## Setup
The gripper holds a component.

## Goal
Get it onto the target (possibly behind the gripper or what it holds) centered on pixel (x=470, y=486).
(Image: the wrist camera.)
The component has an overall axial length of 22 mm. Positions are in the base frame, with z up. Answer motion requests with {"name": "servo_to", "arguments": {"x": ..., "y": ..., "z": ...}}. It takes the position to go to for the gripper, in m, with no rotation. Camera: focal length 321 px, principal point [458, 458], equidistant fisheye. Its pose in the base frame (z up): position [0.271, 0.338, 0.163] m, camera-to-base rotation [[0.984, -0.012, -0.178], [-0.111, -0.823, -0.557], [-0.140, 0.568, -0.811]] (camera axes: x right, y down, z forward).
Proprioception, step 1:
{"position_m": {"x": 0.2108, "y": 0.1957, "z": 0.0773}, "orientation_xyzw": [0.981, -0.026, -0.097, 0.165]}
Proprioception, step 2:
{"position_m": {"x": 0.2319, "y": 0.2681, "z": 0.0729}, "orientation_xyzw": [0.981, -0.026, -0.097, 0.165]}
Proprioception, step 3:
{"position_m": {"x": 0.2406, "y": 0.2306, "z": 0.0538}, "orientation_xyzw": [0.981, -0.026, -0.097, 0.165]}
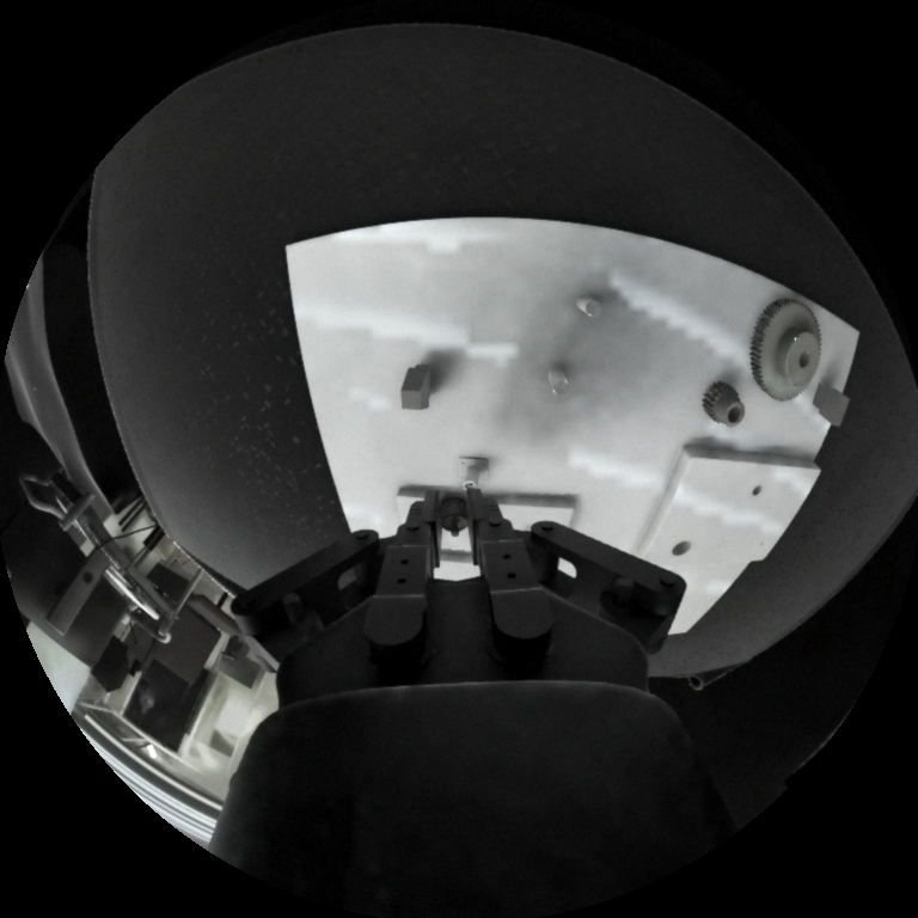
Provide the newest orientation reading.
[0.981, -0.026, -0.097, 0.165]
